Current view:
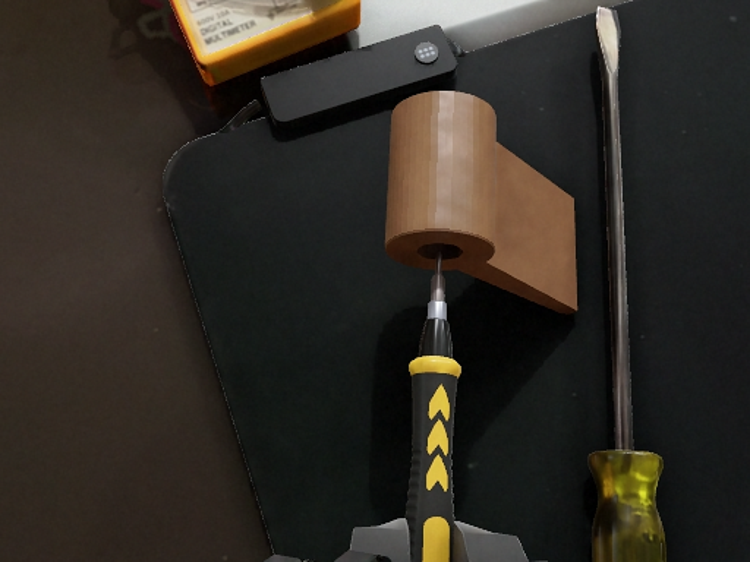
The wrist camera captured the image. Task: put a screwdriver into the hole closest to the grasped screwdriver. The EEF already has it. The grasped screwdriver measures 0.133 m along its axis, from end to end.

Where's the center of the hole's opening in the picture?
(439, 251)
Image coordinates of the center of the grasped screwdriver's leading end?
(439, 249)
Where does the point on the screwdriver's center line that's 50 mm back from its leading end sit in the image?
(433, 418)
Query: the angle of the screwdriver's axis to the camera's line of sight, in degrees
70°
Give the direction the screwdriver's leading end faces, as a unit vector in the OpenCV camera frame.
[0.06, -0.95, 0.31]
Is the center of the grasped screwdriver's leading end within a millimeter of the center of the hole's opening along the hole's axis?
yes
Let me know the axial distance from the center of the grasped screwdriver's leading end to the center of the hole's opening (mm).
0.2 mm
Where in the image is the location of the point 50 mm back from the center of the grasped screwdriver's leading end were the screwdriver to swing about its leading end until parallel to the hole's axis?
(434, 418)
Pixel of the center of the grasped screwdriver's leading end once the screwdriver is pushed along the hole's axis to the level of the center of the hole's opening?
(439, 249)
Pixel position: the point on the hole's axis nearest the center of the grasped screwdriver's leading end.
(439, 252)
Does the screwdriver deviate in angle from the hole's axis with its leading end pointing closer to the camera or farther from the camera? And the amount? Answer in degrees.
closer, 1°
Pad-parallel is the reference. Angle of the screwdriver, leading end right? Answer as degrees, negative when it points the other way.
0
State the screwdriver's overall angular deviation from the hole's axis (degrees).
1°
